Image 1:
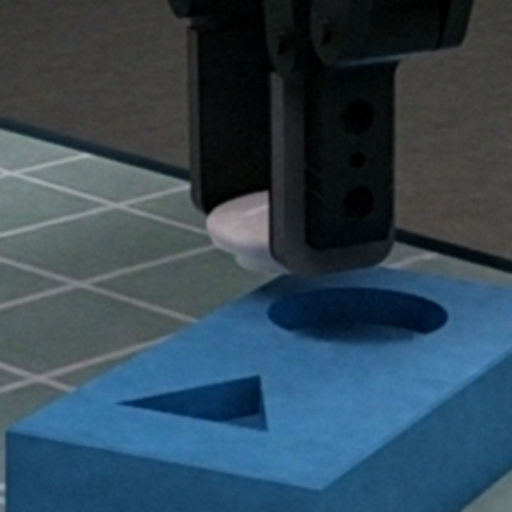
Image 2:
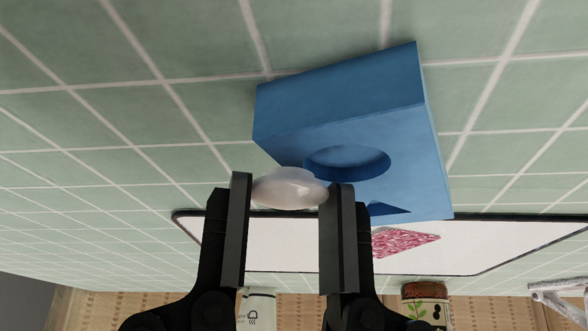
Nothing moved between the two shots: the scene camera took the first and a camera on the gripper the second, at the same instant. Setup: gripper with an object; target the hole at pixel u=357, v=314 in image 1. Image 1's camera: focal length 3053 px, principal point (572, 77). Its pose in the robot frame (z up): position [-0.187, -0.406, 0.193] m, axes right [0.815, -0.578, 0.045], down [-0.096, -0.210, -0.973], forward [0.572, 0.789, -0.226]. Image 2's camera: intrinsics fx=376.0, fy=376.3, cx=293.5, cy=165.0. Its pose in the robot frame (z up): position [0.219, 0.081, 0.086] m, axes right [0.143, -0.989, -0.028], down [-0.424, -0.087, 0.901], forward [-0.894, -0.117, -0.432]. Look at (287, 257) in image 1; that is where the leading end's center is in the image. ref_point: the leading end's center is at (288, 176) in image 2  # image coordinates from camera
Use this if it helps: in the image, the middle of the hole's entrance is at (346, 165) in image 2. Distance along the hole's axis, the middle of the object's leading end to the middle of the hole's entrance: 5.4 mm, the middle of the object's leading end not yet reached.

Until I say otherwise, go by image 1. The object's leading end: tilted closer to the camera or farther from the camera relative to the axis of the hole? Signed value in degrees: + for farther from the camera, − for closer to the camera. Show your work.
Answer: If it were straight, the object would be seen about 73° from end-on
It's seen about 71° from end-on
Its tail end leans 73 - 71 = 2° closer to the camera, so its leading end points farther from the camera
Answer: +2
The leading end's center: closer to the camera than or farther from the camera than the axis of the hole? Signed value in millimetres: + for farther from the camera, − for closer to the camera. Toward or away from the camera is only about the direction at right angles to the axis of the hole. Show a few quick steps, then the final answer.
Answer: Image 1: leading end at (287, 257), hole at (357, 314)
Image 2: leading end at (288, 176), hole at (346, 165)
Let g be the gap along the axis, d the offset away from image 1's camera, and s the offset to the right in image 1
s ≈ -13.2 mm
In image 1 it looks 10.3 mm out along the axis: 0.95 g + 0.3 d = 10.3
In image 2 it looks -21.4 mm across the axis (right is positive): -0.68 d + 0.74 s = -21.4
Solving: g = 5.4 mm, d = 17.1 mm
Answer: +17.1
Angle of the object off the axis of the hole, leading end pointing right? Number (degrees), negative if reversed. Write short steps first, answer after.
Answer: Leading end at (287, 257)
10 mm back along its center line: (286, 206)
If it were straight, that would be at (288, 205)
The difference has a component of 2.3 px left
At about 5.41 px/mm, that's 2.3 / 5.41 = 0.4 mm
Its tail end leans asin(0.4 / 10) = 2° that way, so its leading end points right
Answer: +2
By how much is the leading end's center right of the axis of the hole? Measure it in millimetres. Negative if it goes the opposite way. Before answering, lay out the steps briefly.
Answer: Leading end at (287, 257), hole at (357, 314)
Gap along the axis ≈ 5.4 mm
Pushed straight in, it lands at (286, 284)
Its miss has a component of 71.8 px left
Scale that way ≈ 5.44 px/mm
Offset = 71.8 / 5.44 = 13.2 mm
Answer: -13.2
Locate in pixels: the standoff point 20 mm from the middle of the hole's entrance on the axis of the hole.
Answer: (361, 208)
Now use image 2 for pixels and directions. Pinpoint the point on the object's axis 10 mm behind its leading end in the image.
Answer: (287, 202)
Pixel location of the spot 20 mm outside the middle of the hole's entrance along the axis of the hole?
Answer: (348, 216)
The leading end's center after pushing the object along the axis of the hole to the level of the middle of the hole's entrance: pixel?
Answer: (289, 163)
